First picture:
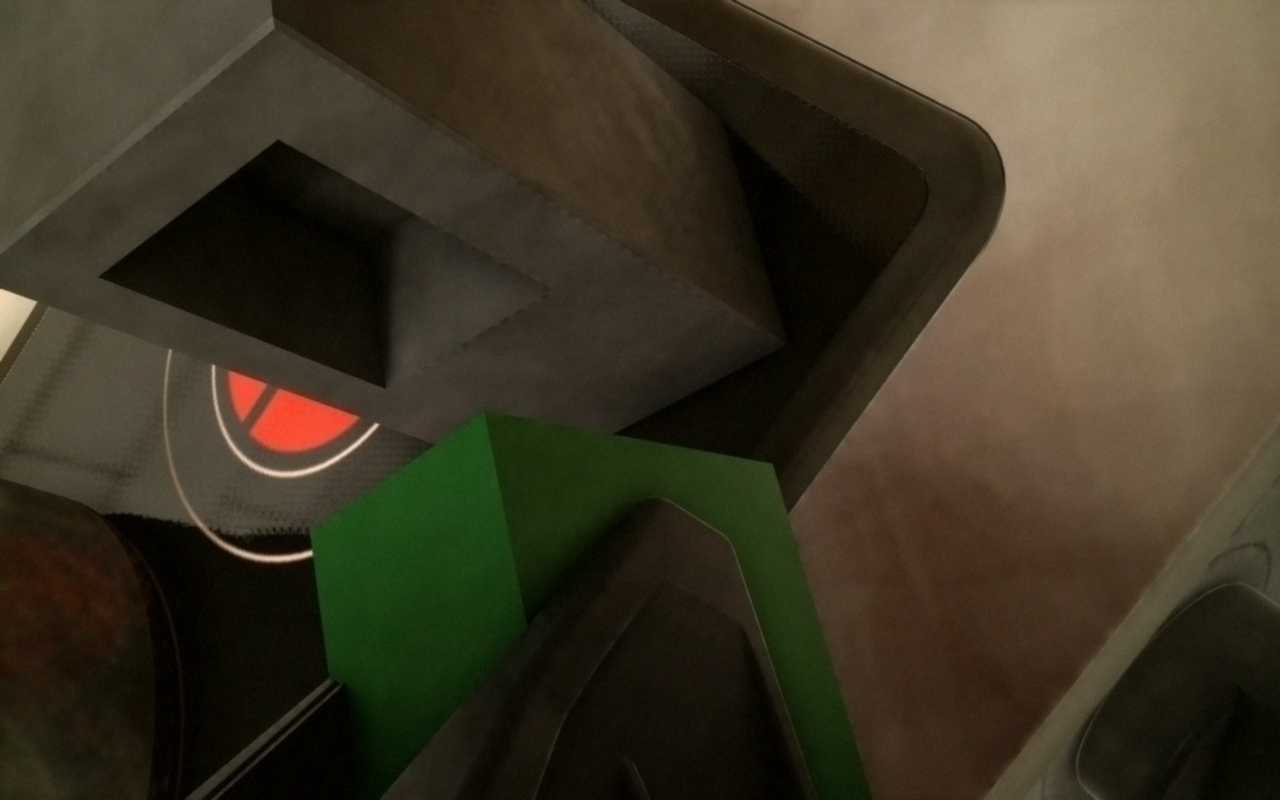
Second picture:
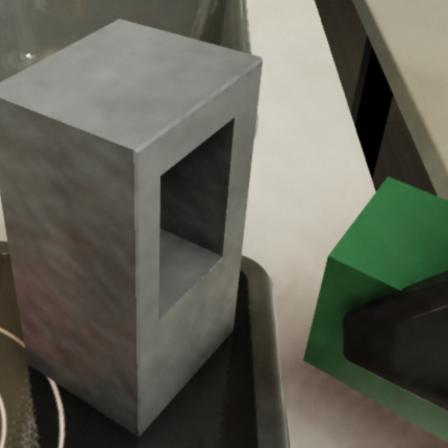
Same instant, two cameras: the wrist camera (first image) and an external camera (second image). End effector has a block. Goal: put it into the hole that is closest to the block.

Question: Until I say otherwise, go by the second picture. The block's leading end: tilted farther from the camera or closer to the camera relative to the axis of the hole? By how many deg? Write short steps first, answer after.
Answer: Leading end at (343, 273)
10 mm back along its center line: (386, 294)
If it were straight, that would be at (387, 292)
The difference has a component of 0.3 px farther from the camera
At about 0.76 px/mm, that's 0.3 / 0.76 = 0.4 mm
Its back end leans asin(0.4 / 10) = 2° that way, so its leading end points closer to the camera
Final answer: Closer, 2°

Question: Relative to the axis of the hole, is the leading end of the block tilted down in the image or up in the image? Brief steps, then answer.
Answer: Leading end at (343, 273)
10 mm back along its center line: (386, 294)
If it were straight, that would be at (387, 292)
The difference has a component of 2.6 px down in the image
At about 4.67 px/mm, that's 2.6 / 4.67 = 0.6 mm
Its back end leans asin(0.6 / 10) = 3° that way, so its leading end points up in the image
Final answer: Up

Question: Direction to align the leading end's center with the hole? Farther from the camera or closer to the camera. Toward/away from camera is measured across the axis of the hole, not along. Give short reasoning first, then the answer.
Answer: The second picture: leading end at (343, 273), hole at (195, 221)
The first picture: leading end at (552, 496), hole at (340, 283)
Let g be the gap along the axis, d the offset away from the second picture's camera, and s the offset downward in the second picture
s ≈ -2.3 mm
In the second picture it looks 34.3 mm out along the axis: 0.91 g + 0.41 d = 34.3
In the first picture it looks 18.2 mm across the axis (right is positive): 1.0 d + 0.05 s = 18.2
Solving: g = 29.4 mm, d = 18.3 mm
Final answer: Closer

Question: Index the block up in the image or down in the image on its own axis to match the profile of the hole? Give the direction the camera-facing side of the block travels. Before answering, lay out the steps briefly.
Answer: Across its leading end, its midline runs from (314, 313) to (369, 236)
Matched to the hole, that would run from (316, 306) to (367, 242)
So it's rolled about 9° down in the image
Final answer: Up
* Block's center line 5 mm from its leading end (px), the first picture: (563, 543)
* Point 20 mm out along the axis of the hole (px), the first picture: (357, 446)
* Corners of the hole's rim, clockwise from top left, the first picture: (97, 277), (278, 139), (553, 289), (386, 389)
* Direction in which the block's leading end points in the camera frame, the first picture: [-0.23, -0.89, 0.40]
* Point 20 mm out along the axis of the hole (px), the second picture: (277, 256)
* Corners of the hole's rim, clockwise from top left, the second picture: (160, 175), (234, 117), (222, 256), (158, 320)
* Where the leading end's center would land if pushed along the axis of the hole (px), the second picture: (228, 224)
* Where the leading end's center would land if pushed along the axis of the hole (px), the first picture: (509, 254)

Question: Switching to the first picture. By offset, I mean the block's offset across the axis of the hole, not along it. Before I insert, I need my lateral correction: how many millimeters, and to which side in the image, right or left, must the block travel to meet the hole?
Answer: 18.4 mm, left
